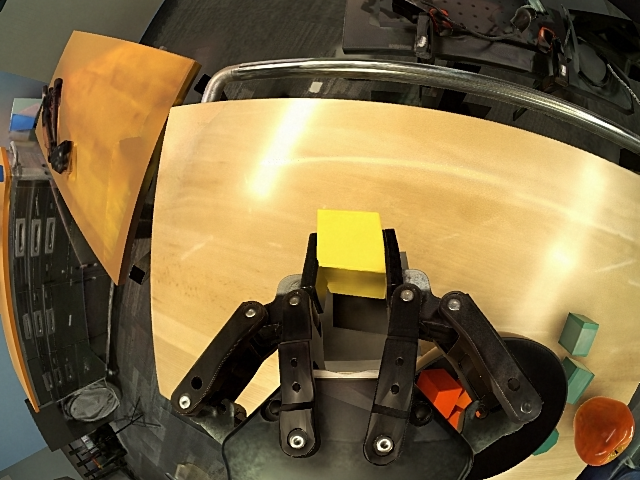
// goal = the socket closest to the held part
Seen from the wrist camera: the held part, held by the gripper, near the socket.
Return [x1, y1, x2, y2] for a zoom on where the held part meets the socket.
[240, 200, 430, 390]
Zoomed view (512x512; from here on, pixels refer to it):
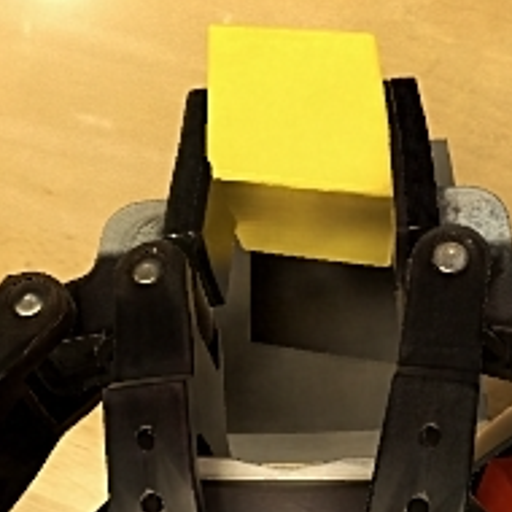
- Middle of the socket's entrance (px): (325, 278)
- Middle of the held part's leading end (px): (312, 190)
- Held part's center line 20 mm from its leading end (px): (304, 150)
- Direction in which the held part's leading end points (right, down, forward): [0.19, 0.49, 0.85]
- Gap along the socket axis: 5.7 mm
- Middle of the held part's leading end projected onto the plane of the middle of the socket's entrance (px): (311, 203)
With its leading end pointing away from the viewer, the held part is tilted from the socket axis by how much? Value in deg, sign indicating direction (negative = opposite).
8.2
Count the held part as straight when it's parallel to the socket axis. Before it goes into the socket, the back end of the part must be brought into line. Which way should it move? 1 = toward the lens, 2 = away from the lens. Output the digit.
2
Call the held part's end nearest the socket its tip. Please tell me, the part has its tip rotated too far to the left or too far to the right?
Too far to the right.
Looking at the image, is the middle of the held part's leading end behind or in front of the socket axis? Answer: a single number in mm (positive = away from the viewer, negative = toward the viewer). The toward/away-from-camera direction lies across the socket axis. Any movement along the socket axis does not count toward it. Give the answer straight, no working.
19.0
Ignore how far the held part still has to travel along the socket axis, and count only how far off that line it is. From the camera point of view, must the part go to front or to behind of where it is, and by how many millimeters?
To front, 19.0 mm
